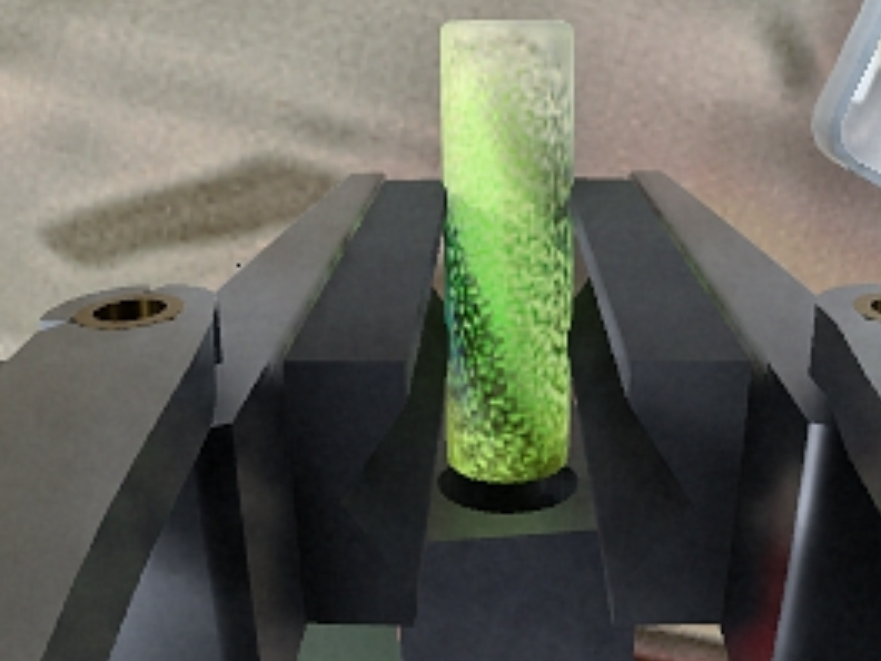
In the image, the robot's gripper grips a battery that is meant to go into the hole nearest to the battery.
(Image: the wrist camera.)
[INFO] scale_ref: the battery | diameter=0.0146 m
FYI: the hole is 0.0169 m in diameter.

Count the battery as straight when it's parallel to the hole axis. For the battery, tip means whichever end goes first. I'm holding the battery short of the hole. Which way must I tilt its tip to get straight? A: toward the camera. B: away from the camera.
B
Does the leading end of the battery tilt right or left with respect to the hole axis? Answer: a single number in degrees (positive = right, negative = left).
-1
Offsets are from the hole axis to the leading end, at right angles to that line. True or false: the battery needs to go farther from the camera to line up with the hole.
False
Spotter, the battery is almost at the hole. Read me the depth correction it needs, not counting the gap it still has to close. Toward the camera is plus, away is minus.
+2.7 mm
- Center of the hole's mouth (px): (508, 480)
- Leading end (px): (507, 461)
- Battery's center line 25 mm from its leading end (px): (508, 259)
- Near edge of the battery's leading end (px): (507, 485)
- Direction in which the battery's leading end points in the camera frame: [0.02, 0.95, 0.31]
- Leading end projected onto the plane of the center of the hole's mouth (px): (507, 471)
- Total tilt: 3°
